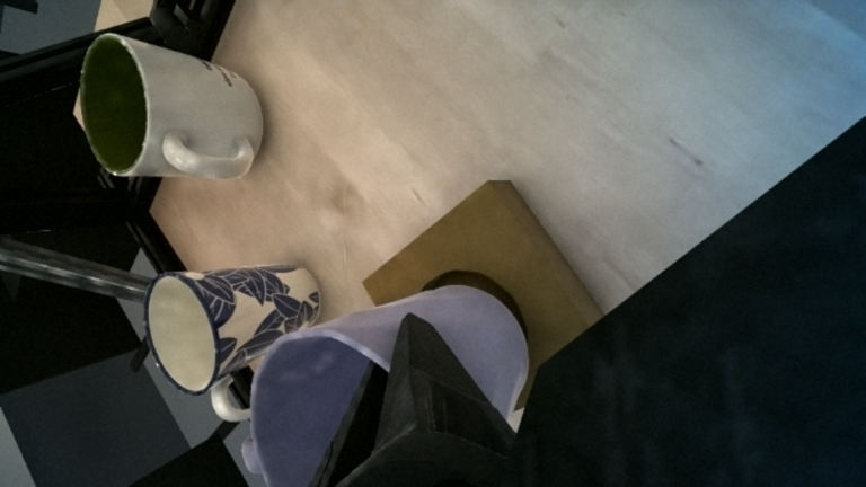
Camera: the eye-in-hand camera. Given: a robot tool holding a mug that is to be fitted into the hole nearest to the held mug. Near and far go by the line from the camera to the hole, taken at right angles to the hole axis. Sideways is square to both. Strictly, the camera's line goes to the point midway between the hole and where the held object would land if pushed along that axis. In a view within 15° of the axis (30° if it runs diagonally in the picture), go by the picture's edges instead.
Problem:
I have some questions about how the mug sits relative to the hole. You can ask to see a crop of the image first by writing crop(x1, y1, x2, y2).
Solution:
crop(350, 227, 610, 487)
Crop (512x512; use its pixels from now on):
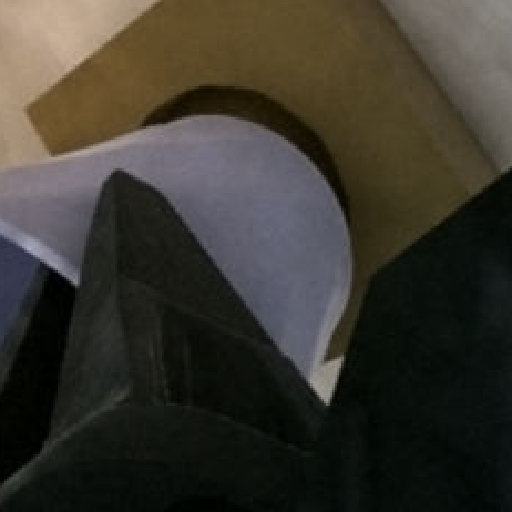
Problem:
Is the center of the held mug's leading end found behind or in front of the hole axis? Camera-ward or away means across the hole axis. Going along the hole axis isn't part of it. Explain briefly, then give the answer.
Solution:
Leading end at [229, 236], hole at [228, 204]
Gap along the axis ≈ 16.8 mm
Pushed straight in, it lands at [252, 215]
Its miss has a component of 10.2 px toward the viewer
Scale that way ≈ 2.89 px/mm
Offset = 10.2 / 2.89 = 3.5 mm
Final answer: In front
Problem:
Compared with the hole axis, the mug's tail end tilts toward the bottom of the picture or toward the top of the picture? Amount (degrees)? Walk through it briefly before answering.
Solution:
Leading end at [229, 236]
10 mm back along its center line: [213, 250]
If it were straight, that would be at [214, 251]
The difference has a component of 1.0 px toward the top of the picture
At about 3.9 px/mm, that's 1.0 / 3.9 = 0.3 mm
Its tail end leans asin(0.3 / 10) = 2° that way, so its leading end points toward the bottom of the picture
Final answer: Up, 2°
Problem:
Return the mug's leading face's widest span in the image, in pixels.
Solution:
256 px
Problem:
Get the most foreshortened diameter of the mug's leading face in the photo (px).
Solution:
208 px
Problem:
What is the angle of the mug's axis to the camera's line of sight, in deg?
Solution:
33°
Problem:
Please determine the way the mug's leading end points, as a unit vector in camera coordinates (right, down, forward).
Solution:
[0.49, -0.12, 0.86]
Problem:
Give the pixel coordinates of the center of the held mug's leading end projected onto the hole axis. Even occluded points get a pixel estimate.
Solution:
[204, 224]
